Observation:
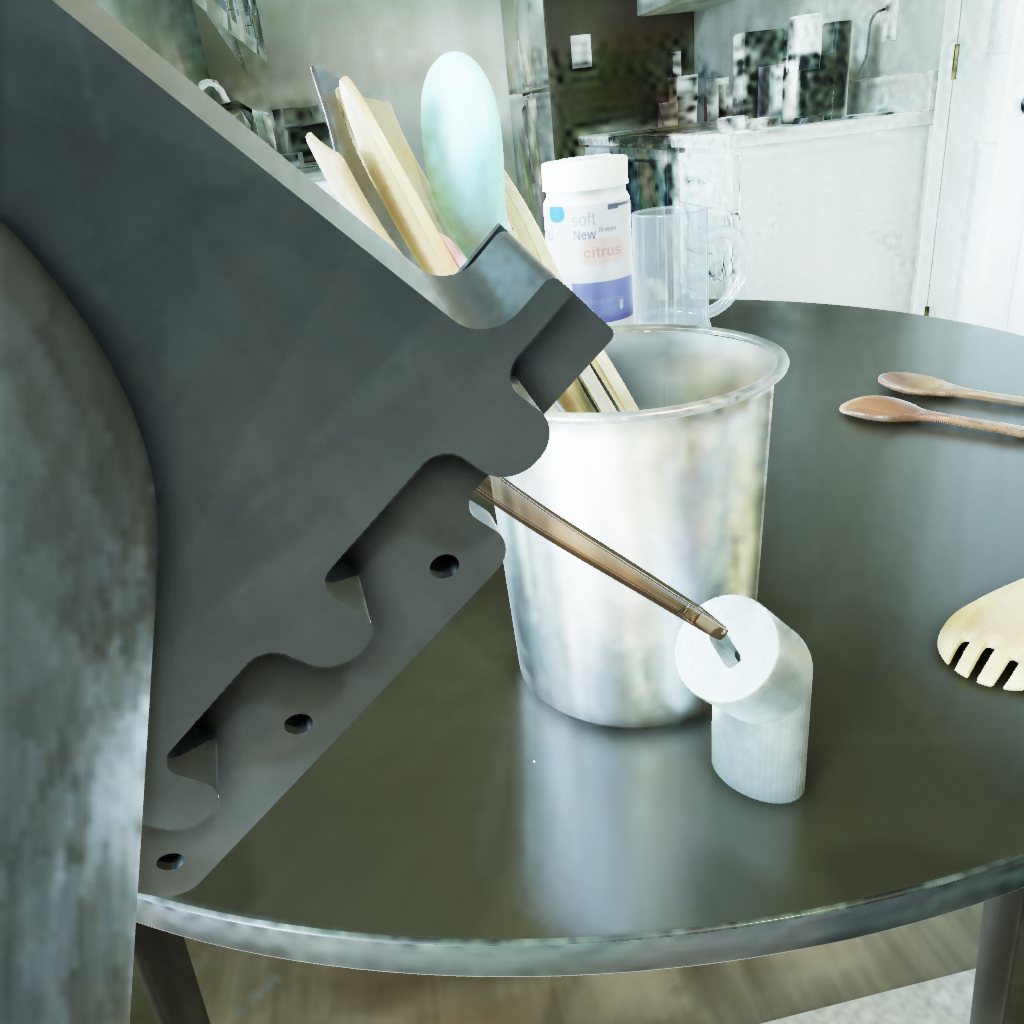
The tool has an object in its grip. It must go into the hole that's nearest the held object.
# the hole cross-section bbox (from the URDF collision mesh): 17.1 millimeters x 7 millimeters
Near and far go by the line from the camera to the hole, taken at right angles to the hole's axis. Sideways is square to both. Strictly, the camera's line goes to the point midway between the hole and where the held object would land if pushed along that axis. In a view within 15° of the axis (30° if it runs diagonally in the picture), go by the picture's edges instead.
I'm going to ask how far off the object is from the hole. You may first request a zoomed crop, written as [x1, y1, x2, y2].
[630, 570, 770, 710]
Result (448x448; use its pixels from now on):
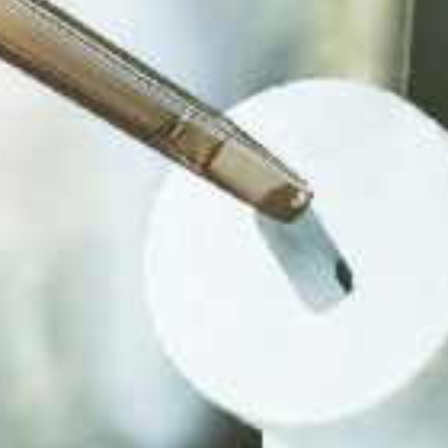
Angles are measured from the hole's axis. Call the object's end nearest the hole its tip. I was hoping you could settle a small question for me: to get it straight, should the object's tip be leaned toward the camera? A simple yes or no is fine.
Yes
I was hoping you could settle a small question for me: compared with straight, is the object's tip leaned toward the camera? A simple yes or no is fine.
No
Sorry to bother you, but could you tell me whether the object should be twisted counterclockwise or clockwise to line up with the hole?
Clockwise
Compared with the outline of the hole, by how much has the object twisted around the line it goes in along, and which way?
Anticlockwise, 17°.
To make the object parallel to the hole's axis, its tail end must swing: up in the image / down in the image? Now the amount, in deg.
up, 1°
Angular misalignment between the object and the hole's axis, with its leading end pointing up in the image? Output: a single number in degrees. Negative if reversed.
1
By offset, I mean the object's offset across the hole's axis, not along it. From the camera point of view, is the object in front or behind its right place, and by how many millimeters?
Behind, 4.2 mm
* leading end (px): [258, 174]
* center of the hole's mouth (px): [302, 247]
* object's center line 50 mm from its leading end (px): [79, 62]
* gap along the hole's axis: 10.0 mm
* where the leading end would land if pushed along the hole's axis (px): [296, 200]
